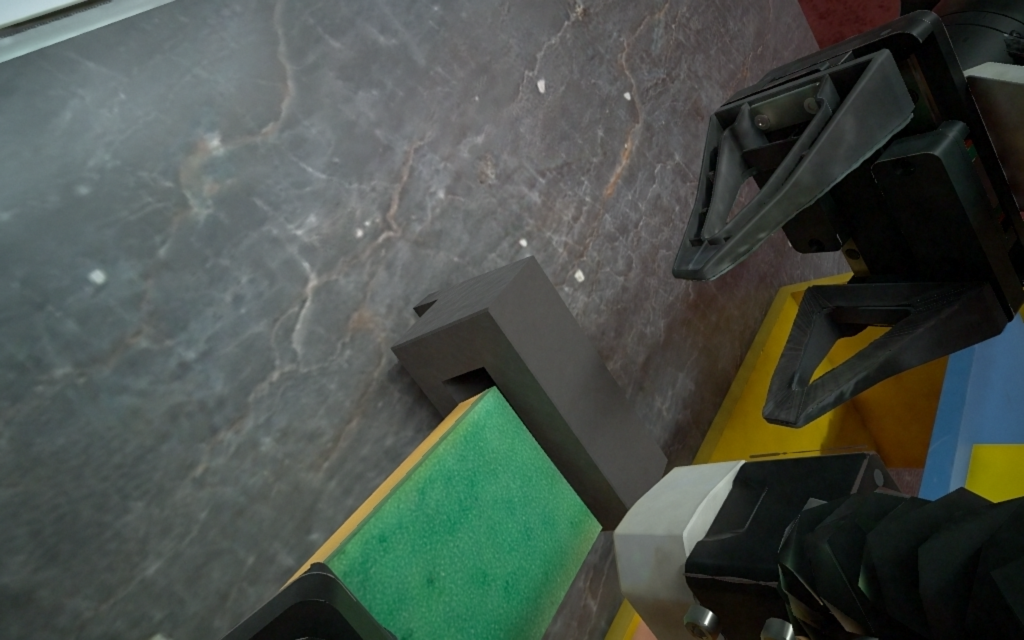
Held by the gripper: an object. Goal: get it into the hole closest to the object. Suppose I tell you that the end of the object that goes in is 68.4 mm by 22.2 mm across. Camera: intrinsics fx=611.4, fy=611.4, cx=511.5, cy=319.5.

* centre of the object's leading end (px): (530, 463)
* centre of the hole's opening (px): (512, 443)
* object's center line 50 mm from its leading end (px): (456, 565)
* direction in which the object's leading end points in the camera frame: [0.50, -0.49, 0.71]
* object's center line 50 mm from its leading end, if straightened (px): (467, 574)
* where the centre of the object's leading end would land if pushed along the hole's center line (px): (535, 454)
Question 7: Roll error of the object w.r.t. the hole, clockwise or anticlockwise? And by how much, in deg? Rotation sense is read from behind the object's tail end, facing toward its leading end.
anticlockwise, 7 deg
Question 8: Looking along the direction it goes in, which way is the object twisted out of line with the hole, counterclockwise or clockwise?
It's twisted 7° counterclockwise out of line.
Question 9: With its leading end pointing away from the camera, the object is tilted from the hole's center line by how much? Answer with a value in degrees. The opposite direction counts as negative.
0
